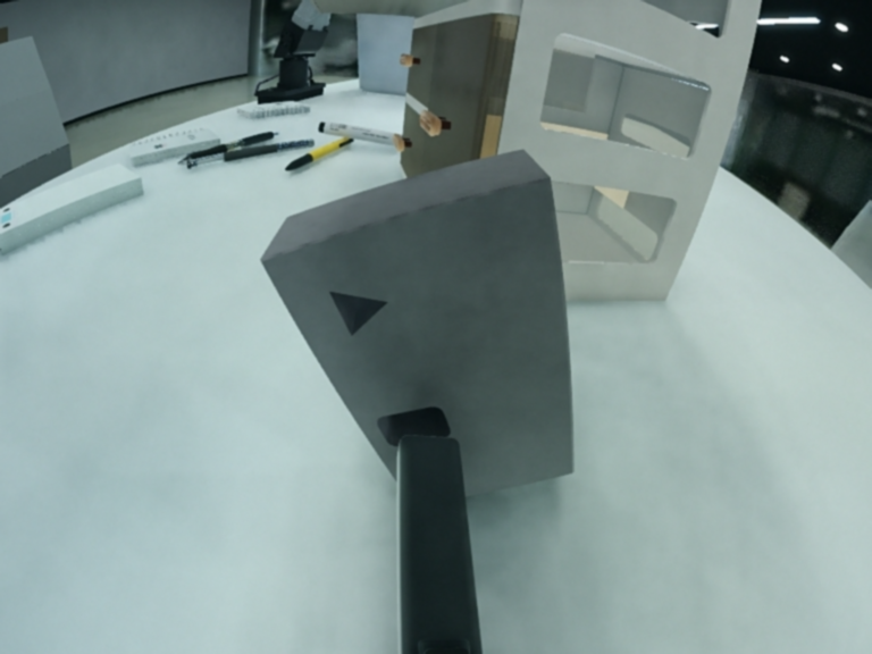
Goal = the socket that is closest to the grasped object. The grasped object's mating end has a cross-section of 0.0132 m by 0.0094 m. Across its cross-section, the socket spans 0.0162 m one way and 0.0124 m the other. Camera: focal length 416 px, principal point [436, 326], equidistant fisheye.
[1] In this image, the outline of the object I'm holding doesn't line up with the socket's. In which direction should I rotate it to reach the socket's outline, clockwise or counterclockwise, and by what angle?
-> Counterclockwise, 23°.
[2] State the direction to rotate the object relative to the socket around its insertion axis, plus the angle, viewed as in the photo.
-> counterclockwise, 23°
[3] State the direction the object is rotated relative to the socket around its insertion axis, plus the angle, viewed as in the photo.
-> clockwise, 23°
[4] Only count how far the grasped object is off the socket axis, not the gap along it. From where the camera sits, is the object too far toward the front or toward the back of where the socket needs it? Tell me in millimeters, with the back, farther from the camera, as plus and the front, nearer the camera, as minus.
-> -2.1 mm
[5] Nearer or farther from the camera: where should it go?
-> farther
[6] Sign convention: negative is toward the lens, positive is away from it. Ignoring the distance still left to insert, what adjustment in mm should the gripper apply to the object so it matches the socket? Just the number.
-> 2.1
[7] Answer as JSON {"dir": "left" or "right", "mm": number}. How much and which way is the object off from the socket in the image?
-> {"dir": "right", "mm": 3.0}
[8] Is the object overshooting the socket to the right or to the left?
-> right
